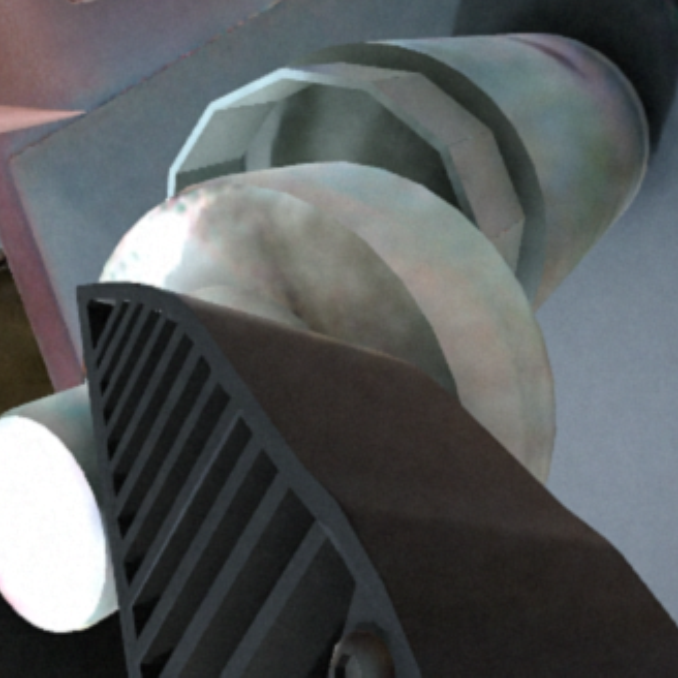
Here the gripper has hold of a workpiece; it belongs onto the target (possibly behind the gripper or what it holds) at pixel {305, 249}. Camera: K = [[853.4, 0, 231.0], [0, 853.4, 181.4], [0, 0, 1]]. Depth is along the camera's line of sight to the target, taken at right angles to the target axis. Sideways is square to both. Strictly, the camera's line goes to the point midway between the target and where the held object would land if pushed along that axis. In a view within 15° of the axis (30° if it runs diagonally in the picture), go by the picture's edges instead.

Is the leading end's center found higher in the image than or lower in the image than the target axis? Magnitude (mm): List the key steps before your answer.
Leading end at (338, 375), target at (305, 249)
Gap along the axis ≈ 6.8 mm
Pushed straight on, it lands at (358, 359)
Its miss has a component of 121.7 px down in the image
Scale that way ≈ 6.72 px/mm
Offset = 121.7 / 6.72 = 18.1 mm
Answer: 18.1 mm lower
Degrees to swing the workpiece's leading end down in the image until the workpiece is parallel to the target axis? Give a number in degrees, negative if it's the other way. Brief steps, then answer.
Leading end at (338, 375)
50 mm back along its center line: (72, 503)
If it were straight, that would be at (107, 555)
The difference has a component of 62.3 px up in the image
At about 10.7 px/mm, that's 62.3 / 10.7 = 5.8 mm
Its rear end leans asin(5.8 / 50) = 7° that way, so its leading end points down in the image
Answer: -7
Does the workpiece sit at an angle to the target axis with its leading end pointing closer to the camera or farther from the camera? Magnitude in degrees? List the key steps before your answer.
If it were straight, the workpiece would be seen about 34° from end-on
It's seen about 35° from end-on
Its rear end leans 35 - 34 = 1° farther from the camera, so its leading end points closer to the camera
Answer: 1° closer
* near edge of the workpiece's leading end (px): (516, 276)
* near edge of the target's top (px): (448, 152)
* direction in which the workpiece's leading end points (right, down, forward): [0.62, -0.07, 0.78]
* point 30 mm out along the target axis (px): (190, 303)
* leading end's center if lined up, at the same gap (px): (283, 259)
